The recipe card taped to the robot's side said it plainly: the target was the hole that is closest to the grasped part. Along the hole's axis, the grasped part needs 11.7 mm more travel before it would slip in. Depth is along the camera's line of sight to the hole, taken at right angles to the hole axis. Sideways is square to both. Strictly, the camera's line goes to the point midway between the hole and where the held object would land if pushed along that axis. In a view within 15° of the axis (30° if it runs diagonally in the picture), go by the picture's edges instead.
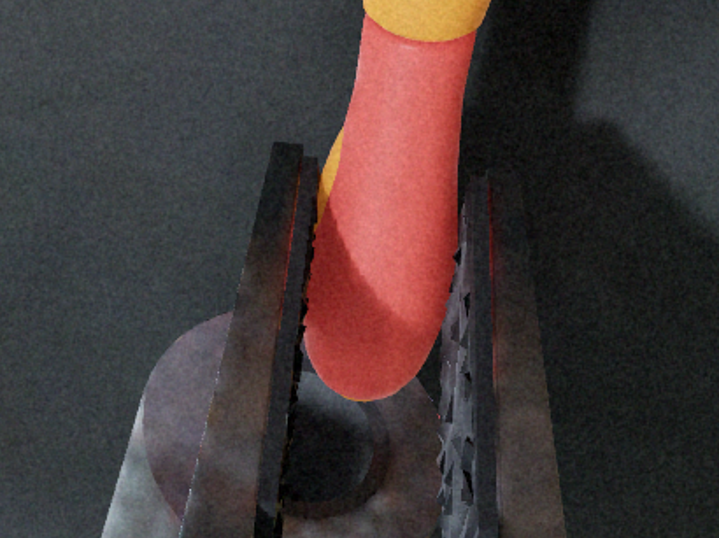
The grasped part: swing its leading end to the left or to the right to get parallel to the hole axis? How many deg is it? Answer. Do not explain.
13° left

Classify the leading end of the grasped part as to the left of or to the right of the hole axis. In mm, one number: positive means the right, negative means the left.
4.6

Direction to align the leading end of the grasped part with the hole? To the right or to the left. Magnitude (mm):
4.6 mm left

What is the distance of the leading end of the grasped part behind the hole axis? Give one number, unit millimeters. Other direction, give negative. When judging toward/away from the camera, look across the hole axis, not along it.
4.2

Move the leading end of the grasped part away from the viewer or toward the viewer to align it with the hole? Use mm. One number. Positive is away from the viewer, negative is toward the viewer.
-4.2

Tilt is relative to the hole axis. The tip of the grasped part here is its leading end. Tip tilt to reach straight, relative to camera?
4° away from the camera.

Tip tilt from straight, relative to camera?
4° toward the camera.
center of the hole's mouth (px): [300, 432]
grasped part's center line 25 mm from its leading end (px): [379, 264]
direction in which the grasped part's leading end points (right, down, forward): [-0.08, 0.78, 0.62]
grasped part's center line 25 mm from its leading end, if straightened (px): [413, 287]
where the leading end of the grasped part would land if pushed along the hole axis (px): [336, 427]
